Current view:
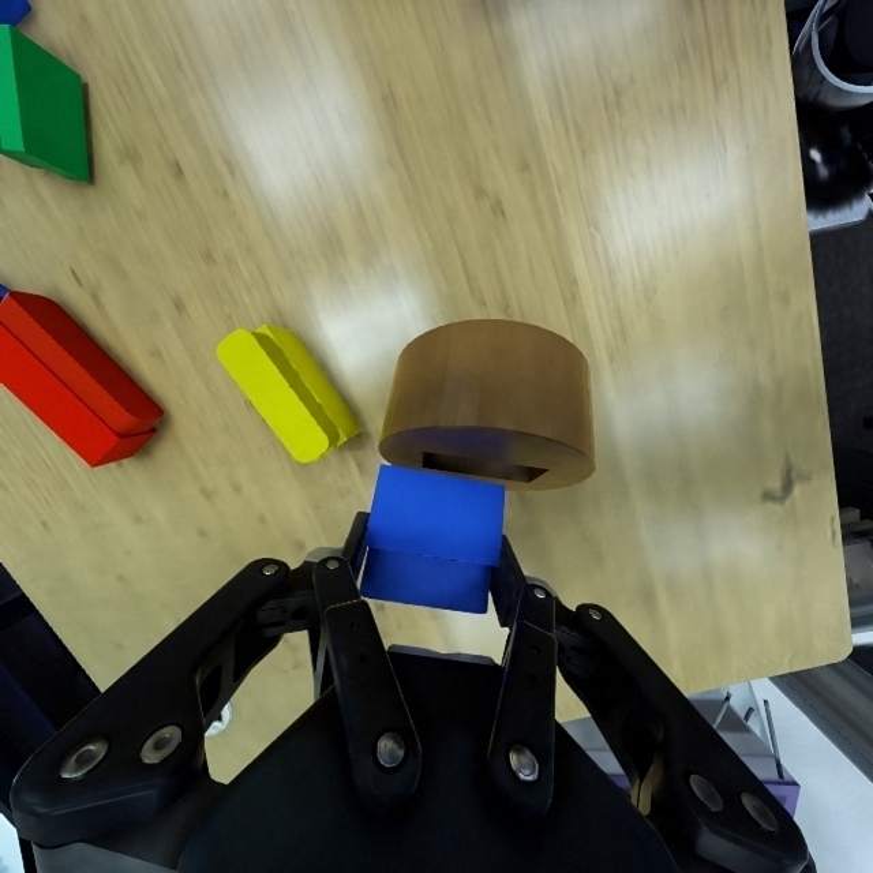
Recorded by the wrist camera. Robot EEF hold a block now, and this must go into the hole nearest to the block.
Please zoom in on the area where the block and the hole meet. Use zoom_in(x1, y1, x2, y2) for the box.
zoom_in(300, 340, 630, 670)
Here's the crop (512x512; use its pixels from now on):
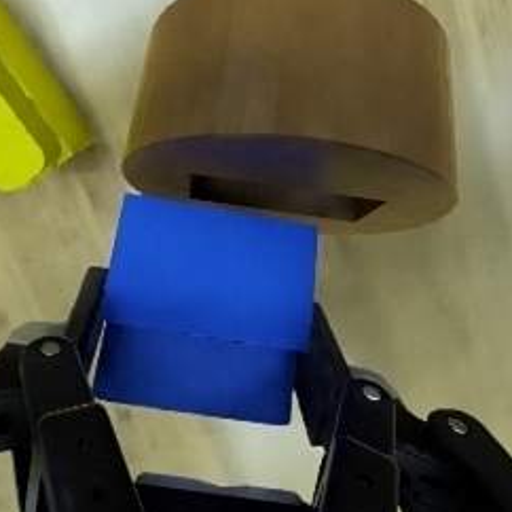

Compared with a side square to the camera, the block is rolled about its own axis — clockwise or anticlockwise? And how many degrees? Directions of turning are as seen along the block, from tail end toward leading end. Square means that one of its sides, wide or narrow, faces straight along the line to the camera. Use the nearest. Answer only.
clockwise, 6°

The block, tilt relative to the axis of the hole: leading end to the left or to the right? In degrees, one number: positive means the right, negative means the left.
1

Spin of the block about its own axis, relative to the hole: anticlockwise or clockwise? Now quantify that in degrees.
clockwise, 5°

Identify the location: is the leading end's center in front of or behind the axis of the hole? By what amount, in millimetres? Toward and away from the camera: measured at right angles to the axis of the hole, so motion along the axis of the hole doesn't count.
Can't tell exactly from this view: probably between 6 mm in front and 5 mm behind. I'd look again from closer, or from another side.
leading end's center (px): (216, 218)
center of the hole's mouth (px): (278, 199)
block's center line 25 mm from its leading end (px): (206, 292)
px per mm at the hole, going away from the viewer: 0.8
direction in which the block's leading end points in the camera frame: [0.15, -0.93, 0.35]
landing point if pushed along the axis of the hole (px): (220, 194)
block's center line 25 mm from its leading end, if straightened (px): (206, 292)
